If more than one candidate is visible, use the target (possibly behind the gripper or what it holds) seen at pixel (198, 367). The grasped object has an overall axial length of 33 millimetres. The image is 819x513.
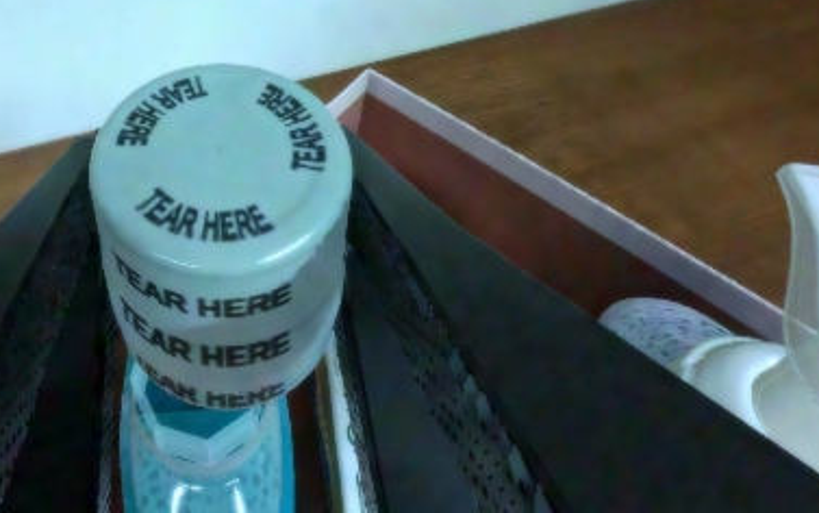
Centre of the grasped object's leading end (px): (225, 292)
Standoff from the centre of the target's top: 39.1 mm
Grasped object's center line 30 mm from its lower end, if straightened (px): (221, 176)
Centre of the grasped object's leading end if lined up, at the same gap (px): (187, 270)
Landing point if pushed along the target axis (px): (228, 387)
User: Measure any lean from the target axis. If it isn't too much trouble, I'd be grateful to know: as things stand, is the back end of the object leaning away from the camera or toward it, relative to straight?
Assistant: Away
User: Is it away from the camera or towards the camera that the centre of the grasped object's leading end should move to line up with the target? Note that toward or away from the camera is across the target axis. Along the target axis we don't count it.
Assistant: Away
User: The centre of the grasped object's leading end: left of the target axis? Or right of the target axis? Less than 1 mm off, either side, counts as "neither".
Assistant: Right
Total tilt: 4°
